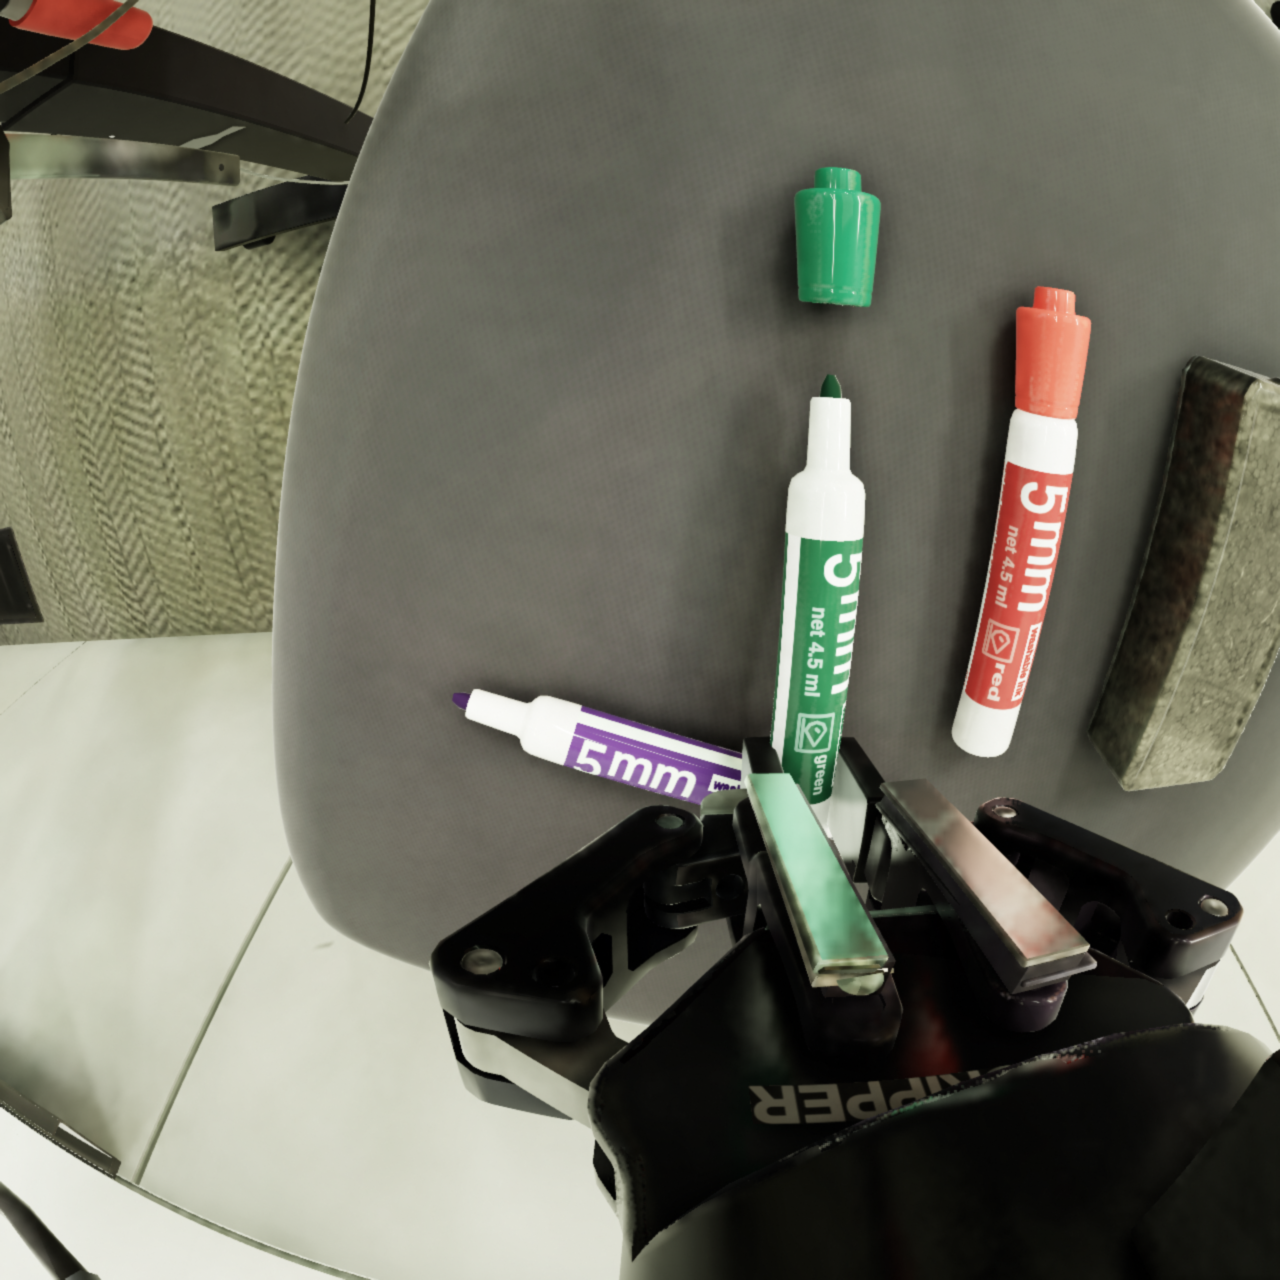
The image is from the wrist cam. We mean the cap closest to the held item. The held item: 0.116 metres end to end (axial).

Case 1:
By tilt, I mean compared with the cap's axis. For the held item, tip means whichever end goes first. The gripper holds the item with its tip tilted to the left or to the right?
The tip is tilted to the left.

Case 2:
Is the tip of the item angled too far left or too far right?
Too far left

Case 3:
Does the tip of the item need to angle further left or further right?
Further right

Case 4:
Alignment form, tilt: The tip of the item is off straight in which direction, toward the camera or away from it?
The tip is off straight by 9° away from the camera.

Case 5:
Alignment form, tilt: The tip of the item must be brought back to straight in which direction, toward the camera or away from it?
The tip must be brought back 9° toward the camera.
